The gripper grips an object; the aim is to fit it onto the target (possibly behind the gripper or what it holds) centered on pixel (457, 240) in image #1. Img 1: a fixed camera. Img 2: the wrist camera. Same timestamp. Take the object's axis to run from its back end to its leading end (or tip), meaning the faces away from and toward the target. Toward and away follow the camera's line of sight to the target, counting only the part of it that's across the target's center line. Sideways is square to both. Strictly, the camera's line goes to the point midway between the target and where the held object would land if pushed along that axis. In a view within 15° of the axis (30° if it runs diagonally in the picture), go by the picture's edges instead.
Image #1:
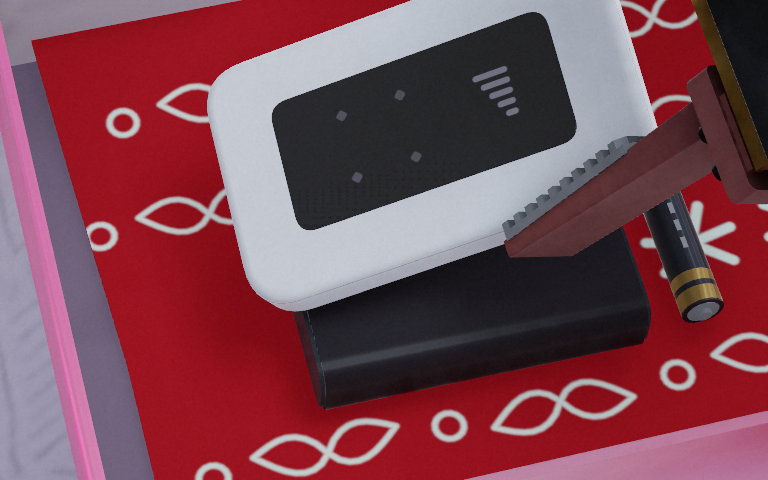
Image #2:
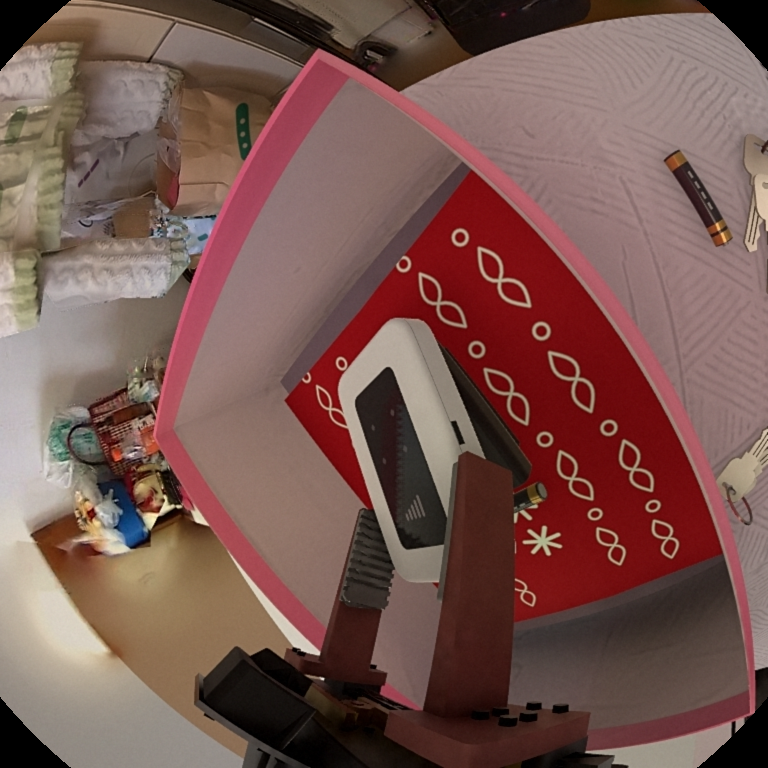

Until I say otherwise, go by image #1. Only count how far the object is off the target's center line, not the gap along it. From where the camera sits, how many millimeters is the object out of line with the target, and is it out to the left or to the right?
6 mm, to the left
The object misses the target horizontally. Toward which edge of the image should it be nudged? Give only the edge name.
right
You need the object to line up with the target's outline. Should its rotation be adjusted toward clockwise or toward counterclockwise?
It should be adjusted toward counterclockwise.
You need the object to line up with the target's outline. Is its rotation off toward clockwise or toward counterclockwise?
It's off toward clockwise.
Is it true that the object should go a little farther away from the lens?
No
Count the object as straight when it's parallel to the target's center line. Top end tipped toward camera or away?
toward
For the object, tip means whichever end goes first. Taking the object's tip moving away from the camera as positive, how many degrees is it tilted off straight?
19°
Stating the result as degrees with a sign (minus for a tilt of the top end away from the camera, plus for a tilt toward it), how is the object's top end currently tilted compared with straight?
+19°
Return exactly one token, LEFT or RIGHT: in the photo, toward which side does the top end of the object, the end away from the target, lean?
LEFT
